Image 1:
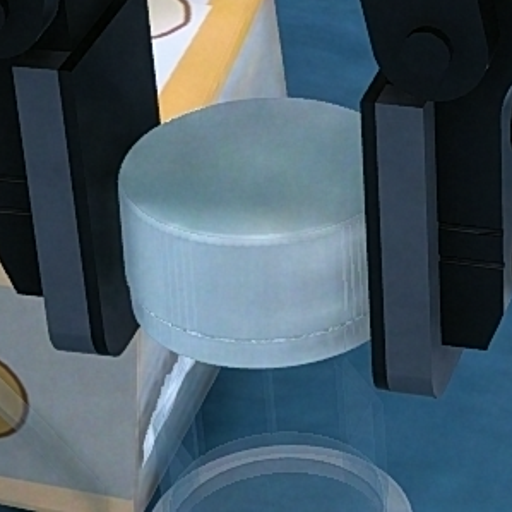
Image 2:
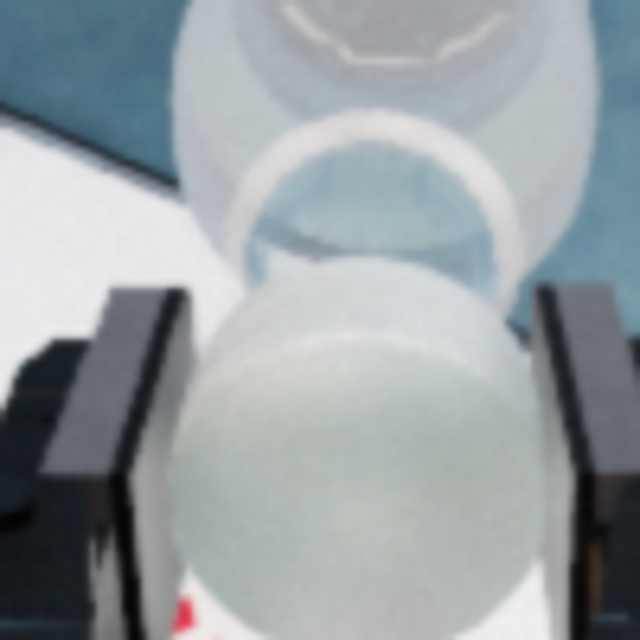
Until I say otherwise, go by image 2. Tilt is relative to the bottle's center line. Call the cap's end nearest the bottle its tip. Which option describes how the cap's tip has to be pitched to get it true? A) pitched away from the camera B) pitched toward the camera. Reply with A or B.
A
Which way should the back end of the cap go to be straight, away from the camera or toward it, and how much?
Toward the camera, 3 degrees.
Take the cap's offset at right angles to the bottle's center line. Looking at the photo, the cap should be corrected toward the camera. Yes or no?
Yes
